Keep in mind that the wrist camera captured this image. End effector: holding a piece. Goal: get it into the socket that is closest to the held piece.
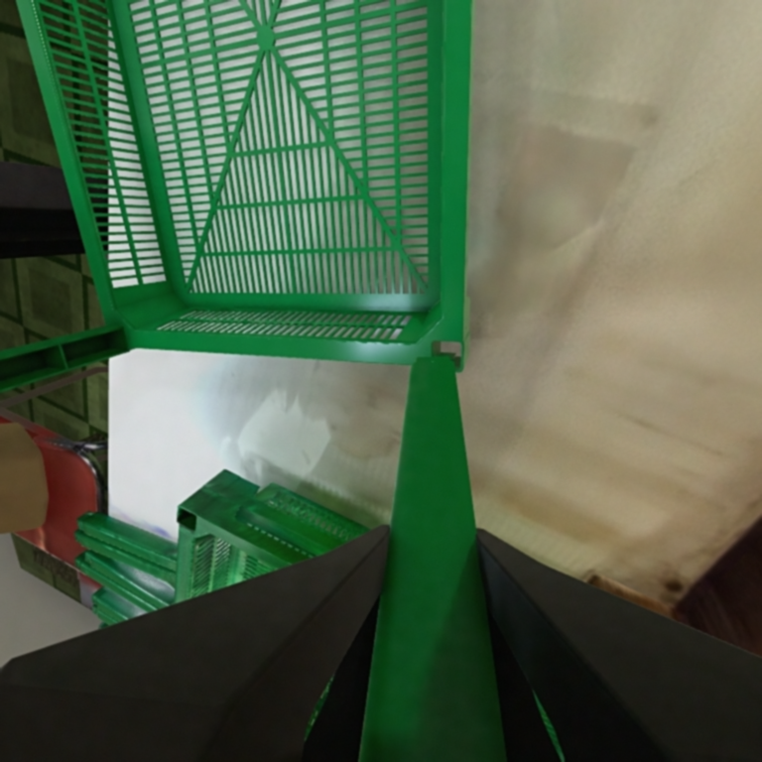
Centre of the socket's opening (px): (446, 355)
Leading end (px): (432, 371)
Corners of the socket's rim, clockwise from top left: (431, 340), (461, 342), (460, 370), (431, 368)
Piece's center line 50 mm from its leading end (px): (432, 424)
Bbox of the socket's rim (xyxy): [431, 340, 461, 370]
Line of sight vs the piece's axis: 22°
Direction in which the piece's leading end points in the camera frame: [0.11, -0.40, 0.91]
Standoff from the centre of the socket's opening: 35.3 mm
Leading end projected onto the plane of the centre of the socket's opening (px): (445, 351)
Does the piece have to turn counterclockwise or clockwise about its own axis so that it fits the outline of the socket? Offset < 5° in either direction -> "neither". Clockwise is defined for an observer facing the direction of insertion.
neither
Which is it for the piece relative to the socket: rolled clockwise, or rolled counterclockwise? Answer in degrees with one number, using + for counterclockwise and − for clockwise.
1
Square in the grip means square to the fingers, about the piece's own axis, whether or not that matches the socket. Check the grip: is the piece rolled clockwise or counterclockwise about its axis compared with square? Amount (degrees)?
Counterclockwise, 1°
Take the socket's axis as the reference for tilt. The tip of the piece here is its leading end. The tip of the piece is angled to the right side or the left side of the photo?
It is angled to the left side.
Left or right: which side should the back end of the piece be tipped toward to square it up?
Left
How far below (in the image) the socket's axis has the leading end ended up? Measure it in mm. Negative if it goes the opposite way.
-2.4
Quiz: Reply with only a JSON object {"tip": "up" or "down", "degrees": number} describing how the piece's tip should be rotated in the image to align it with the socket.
{"tip": "down", "degrees": 3}
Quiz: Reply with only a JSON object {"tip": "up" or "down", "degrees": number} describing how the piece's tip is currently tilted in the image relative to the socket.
{"tip": "up", "degrees": 3}
